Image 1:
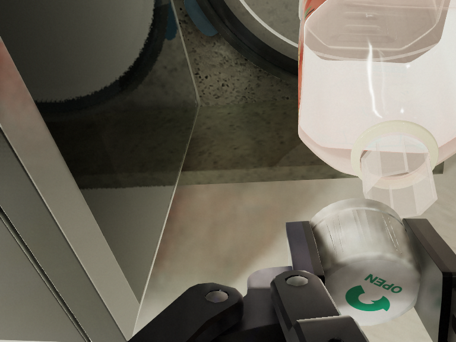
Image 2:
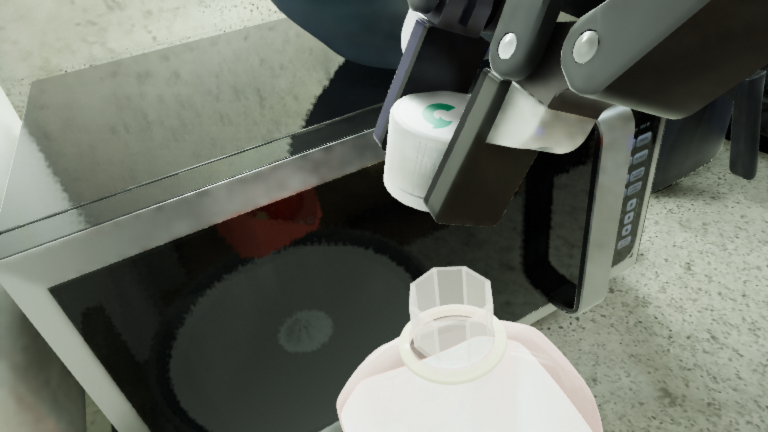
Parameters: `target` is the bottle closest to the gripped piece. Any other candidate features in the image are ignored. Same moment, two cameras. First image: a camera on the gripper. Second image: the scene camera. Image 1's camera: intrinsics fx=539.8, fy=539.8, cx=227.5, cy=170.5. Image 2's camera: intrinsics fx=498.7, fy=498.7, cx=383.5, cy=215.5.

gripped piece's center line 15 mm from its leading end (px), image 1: x=360, y=271
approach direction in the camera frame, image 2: [0.13, 0.81, 0.58]
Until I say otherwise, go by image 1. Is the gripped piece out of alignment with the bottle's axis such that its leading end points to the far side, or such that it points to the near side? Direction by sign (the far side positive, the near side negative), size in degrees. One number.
6
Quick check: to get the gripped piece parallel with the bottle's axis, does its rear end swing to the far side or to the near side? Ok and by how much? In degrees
6° to the far side
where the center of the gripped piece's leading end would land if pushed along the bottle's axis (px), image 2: x=443, y=252
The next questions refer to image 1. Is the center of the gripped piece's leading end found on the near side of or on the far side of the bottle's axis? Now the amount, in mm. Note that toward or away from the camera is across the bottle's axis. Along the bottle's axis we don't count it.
9.8 mm to the near side
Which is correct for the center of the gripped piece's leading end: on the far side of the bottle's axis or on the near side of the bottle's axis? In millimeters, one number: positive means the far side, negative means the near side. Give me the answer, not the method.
-9.8
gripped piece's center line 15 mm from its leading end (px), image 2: x=444, y=138
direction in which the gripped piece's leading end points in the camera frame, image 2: [-0.04, 0.77, 0.64]
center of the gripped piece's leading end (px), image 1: x=352, y=236
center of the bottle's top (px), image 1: x=400, y=195
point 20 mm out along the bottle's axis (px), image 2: x=446, y=240
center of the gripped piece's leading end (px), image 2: x=438, y=183
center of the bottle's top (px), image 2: x=450, y=294
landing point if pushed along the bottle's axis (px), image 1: x=350, y=178
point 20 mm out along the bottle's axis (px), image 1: x=405, y=239
